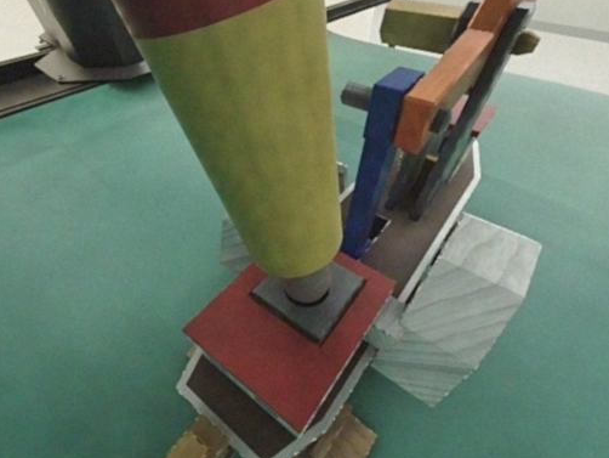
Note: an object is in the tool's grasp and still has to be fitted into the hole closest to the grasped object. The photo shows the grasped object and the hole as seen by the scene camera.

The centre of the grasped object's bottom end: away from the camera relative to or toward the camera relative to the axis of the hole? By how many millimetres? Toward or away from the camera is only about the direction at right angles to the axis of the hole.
toward, 1.8 mm
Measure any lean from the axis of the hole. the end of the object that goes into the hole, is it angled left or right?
right
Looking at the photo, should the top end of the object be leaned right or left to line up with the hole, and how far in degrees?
Right, 11°
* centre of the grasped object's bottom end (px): [308, 285]
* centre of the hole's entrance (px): [306, 286]
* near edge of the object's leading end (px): [307, 304]
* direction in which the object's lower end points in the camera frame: [0.22, 0.54, 0.81]
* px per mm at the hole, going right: 3.2
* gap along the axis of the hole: 3.7 mm
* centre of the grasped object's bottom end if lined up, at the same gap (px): [307, 280]
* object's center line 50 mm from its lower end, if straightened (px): [323, 99]
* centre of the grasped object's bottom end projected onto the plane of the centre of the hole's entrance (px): [307, 291]
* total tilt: 11°
